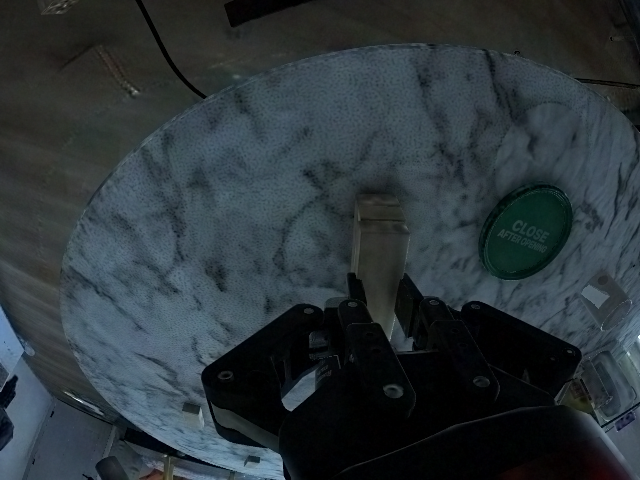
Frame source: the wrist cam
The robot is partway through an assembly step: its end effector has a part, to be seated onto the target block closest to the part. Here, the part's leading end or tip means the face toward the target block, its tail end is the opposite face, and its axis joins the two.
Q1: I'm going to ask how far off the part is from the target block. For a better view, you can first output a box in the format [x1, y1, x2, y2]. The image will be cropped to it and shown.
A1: [280, 170, 470, 360]
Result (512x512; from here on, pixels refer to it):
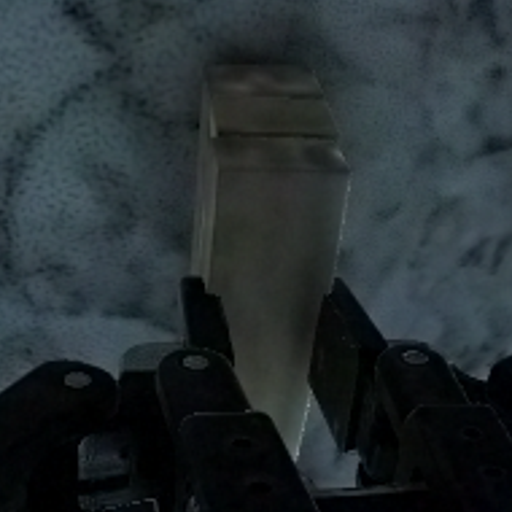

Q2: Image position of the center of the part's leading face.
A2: (254, 297)

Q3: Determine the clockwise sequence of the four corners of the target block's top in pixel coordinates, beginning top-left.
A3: (215, 131), (343, 131), (292, 391), (192, 394)

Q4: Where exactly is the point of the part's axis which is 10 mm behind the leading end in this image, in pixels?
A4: (260, 324)

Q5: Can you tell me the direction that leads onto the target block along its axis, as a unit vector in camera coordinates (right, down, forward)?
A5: [0.00, -0.57, 0.82]

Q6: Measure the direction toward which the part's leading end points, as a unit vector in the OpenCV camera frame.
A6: [0.01, -0.45, 0.89]

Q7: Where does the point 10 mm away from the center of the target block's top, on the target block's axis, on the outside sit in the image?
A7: (267, 310)

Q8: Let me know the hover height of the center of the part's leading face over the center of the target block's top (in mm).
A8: 5 mm

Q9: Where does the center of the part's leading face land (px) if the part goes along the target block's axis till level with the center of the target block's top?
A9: (250, 281)

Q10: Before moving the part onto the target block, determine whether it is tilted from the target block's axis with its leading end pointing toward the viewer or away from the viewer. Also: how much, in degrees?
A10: away, 8 degrees

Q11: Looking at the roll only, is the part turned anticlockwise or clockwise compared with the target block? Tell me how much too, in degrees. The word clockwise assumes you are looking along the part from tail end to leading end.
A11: clockwise, 1 degree

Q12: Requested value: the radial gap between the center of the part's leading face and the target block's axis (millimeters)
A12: 2 mm

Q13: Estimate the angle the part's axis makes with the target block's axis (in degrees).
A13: 8 degrees
